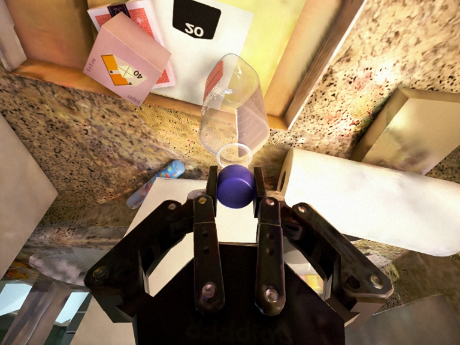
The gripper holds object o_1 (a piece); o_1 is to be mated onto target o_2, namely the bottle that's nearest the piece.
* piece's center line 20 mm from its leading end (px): [235, 193]
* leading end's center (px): [235, 179]
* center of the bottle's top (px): [234, 172]
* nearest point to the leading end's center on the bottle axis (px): [234, 180]
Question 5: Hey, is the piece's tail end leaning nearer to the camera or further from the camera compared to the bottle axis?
nearer
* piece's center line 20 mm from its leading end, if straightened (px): [235, 199]
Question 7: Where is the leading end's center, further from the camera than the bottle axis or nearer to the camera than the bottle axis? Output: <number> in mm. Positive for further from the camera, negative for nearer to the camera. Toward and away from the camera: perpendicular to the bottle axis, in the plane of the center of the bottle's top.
-0.8
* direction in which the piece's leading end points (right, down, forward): [0.01, -0.49, 0.87]
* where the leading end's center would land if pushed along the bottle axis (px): [235, 171]
